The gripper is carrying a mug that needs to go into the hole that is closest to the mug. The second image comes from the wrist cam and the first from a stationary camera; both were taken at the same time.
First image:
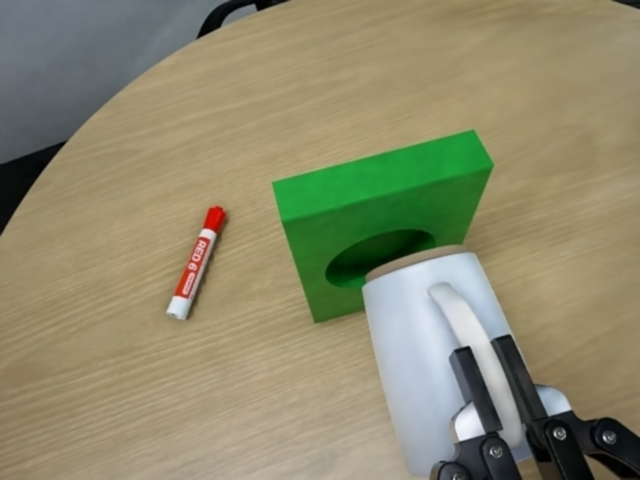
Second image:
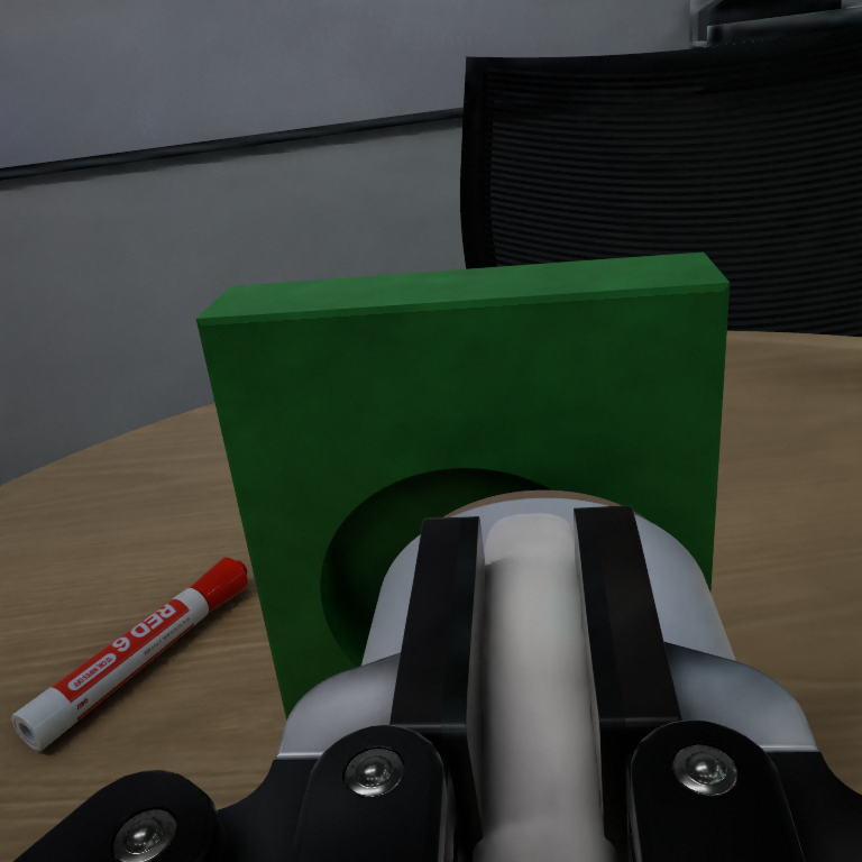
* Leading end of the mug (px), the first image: [414, 262]
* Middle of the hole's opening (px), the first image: [380, 261]
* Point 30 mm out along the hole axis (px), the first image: [393, 298]
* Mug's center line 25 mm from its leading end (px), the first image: [425, 297]
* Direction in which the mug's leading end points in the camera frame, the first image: [-0.26, -0.93, 0.26]
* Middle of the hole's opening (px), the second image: [468, 600]
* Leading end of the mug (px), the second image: [539, 588]
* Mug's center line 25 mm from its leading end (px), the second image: [544, 674]
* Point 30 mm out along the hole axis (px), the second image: [463, 676]
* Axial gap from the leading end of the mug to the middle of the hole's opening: 0.0134 m
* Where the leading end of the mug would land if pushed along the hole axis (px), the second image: [537, 558]
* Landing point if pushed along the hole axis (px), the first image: [407, 246]
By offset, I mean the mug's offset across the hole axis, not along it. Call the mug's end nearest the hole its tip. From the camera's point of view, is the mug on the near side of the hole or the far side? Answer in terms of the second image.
The near side.
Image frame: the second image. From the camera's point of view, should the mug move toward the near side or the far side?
Toward the far side.
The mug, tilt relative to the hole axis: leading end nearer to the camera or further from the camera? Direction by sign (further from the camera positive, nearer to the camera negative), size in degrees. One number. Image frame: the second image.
-14.3
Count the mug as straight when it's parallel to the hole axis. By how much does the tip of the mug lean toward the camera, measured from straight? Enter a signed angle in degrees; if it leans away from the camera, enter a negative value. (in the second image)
14.3°
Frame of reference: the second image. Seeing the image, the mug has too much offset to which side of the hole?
The right
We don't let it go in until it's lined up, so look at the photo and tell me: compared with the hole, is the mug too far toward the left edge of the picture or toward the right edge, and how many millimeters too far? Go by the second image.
Toward the right edge, 18.5 mm
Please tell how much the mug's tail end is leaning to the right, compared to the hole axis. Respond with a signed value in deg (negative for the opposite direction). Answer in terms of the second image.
+1.0
